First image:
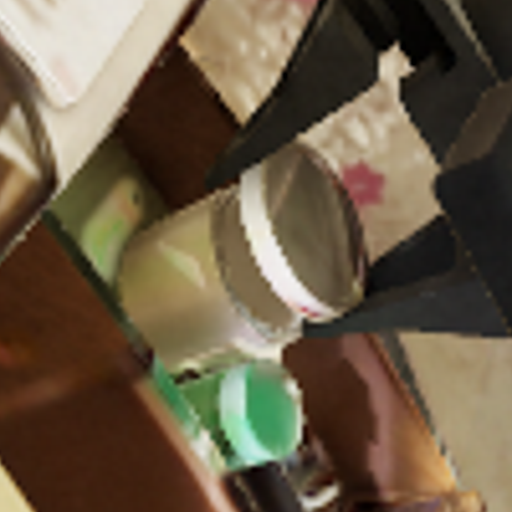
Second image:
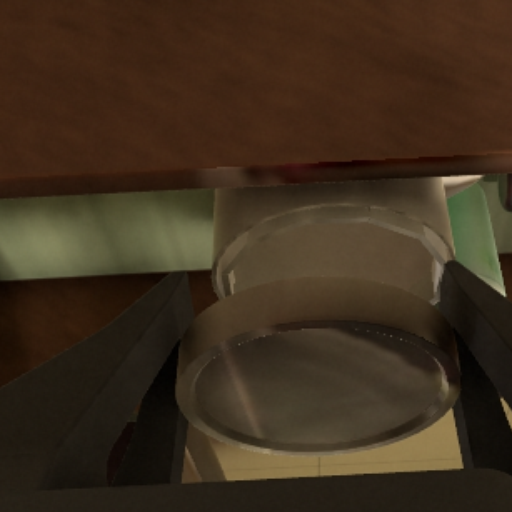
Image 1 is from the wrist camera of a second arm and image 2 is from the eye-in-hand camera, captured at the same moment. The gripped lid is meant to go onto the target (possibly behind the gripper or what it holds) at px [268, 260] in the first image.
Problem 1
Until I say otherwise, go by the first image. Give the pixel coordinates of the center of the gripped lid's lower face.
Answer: (296, 232)
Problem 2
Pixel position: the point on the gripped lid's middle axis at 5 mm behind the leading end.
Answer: (307, 227)
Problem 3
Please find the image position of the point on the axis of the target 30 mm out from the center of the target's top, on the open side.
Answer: (335, 230)
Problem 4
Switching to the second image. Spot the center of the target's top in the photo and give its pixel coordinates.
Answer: (335, 286)
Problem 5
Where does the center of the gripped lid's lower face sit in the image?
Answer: (318, 356)
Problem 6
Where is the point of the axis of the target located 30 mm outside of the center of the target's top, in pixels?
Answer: (344, 423)
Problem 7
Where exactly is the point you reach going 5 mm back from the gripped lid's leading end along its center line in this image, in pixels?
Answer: (319, 379)
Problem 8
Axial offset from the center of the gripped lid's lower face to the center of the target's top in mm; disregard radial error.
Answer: 16.0 mm
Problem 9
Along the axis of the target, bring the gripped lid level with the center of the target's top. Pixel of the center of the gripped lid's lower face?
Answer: (315, 287)
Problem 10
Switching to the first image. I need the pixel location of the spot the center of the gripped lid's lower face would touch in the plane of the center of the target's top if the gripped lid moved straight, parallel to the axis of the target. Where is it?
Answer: (261, 249)
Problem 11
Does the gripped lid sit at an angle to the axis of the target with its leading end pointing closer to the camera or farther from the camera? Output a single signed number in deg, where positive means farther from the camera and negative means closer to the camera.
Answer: -3
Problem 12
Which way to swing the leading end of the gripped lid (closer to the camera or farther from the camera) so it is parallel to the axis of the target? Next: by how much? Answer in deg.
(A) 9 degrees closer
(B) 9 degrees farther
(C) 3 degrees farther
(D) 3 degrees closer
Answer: C
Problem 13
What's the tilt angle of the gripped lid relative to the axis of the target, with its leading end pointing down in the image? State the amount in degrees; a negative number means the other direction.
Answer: +1
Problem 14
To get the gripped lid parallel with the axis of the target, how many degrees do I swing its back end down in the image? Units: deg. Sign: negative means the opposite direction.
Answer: +1
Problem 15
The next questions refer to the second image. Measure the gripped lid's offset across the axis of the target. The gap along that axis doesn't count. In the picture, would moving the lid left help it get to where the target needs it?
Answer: No
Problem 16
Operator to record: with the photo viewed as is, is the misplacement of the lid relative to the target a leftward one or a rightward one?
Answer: Leftward
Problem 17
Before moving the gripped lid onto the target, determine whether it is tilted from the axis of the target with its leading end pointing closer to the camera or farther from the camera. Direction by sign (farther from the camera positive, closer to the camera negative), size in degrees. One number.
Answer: +3
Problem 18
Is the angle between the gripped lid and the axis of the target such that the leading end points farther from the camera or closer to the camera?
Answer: farther
